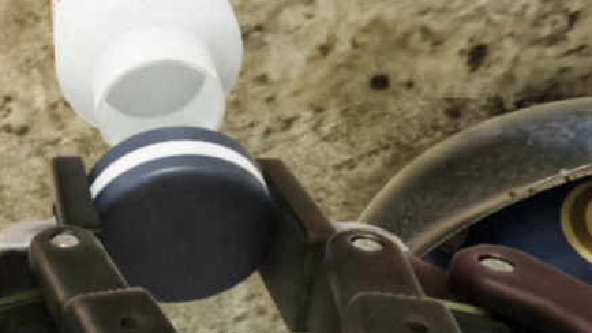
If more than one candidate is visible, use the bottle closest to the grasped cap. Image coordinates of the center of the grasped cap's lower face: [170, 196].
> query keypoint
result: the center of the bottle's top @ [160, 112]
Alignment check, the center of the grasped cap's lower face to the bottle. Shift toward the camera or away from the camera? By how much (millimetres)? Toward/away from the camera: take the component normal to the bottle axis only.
Toward, 2.7 mm

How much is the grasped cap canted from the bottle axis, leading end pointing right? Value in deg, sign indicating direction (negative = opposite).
-0.4

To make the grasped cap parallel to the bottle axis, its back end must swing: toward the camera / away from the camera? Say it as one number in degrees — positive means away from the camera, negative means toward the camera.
0.8
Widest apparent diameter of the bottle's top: 128 px
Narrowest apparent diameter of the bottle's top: 99 px
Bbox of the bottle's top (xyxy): [97, 59, 224, 161]
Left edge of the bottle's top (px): [97, 127]
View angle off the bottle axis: 37.6°

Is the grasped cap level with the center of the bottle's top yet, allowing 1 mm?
No
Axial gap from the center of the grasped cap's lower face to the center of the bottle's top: 26.8 mm
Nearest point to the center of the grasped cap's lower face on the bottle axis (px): [177, 185]
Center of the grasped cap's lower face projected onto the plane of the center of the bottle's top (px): [153, 123]
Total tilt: 0.9°
